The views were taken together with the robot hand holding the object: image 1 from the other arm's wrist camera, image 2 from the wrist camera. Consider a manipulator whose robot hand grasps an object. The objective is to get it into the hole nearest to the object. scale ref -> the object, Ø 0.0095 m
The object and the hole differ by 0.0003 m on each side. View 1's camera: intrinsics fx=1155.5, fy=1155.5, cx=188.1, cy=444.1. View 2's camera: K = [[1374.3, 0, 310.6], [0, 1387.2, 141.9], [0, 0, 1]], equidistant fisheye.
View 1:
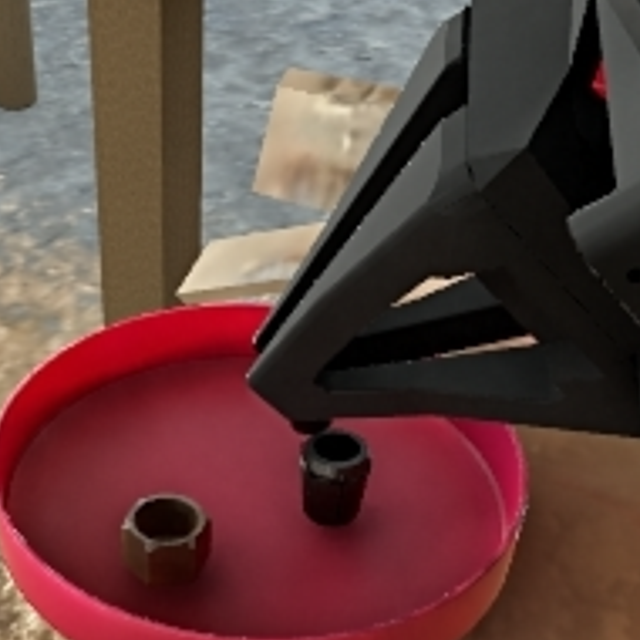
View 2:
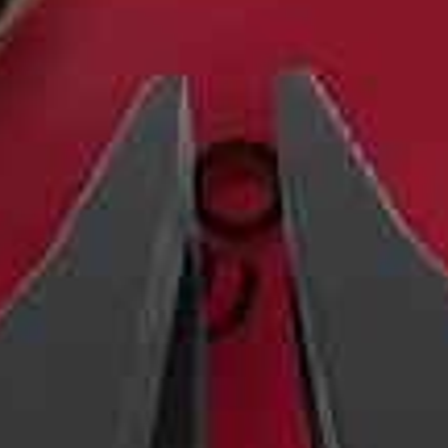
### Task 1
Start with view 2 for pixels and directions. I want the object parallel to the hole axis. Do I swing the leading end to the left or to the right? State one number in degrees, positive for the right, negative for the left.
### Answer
-12

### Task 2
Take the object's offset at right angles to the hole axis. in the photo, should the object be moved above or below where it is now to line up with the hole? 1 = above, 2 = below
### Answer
2

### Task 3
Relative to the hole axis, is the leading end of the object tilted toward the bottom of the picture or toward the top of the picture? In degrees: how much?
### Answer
12 deg down
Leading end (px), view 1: (312, 420)
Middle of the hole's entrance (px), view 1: (336, 447)
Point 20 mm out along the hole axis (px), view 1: (344, 371)
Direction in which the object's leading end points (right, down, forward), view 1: [0.24, 0.65, 0.72]
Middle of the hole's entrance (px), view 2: (192, 279)
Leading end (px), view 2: (246, 216)
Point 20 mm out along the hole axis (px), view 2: (221, 295)
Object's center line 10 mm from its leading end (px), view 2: (241, 197)
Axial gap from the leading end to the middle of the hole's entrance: 2.4 mm
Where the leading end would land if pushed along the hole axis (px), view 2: (242, 215)
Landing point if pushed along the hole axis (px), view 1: (311, 428)

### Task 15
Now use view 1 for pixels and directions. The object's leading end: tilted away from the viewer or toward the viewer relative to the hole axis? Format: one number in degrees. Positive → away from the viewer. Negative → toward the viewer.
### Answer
11

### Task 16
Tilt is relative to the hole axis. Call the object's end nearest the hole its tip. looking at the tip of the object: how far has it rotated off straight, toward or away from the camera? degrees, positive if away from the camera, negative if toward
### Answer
+11°
